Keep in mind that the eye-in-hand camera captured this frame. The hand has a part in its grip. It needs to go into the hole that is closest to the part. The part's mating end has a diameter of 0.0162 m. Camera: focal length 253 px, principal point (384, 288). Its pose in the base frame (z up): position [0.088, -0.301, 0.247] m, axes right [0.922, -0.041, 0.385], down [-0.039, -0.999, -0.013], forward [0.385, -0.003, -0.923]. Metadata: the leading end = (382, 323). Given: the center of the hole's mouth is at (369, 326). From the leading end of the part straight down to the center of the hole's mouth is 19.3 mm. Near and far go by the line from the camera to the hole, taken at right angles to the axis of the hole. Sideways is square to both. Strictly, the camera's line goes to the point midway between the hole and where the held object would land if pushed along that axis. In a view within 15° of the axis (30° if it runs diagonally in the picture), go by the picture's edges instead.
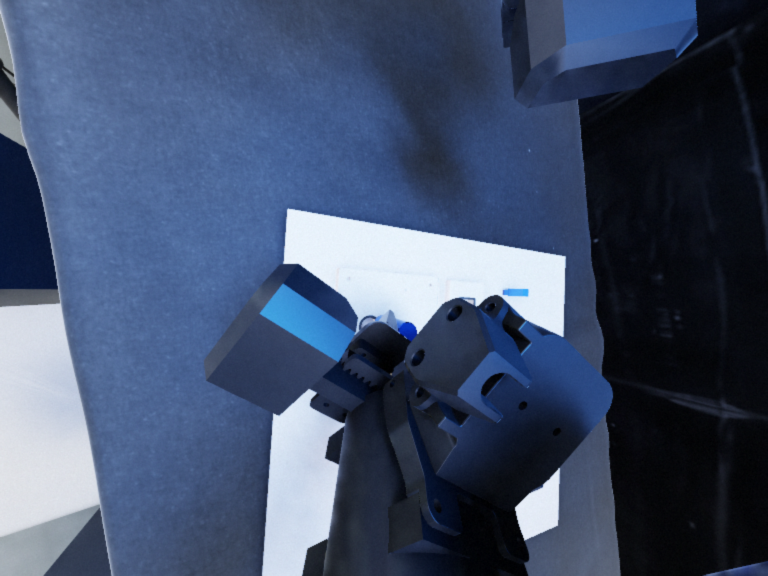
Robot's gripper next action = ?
Shift the part 6.3 mm down in the image and 3.1 mm closer to the camera. Then slide it straight in.

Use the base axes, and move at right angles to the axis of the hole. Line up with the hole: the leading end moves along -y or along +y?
-y

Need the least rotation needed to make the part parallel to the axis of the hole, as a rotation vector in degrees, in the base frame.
[-1, 1, 0]

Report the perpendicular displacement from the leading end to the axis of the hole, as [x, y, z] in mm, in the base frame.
[-5.3, -4.6, 0.0]

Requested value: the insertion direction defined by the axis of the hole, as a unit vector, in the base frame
[0.00, 0.00, -1.00]
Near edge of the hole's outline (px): (361, 323)
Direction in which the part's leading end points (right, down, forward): [-0.37, 0.00, 0.93]
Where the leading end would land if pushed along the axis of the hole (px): (374, 321)
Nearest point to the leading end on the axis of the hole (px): (376, 329)
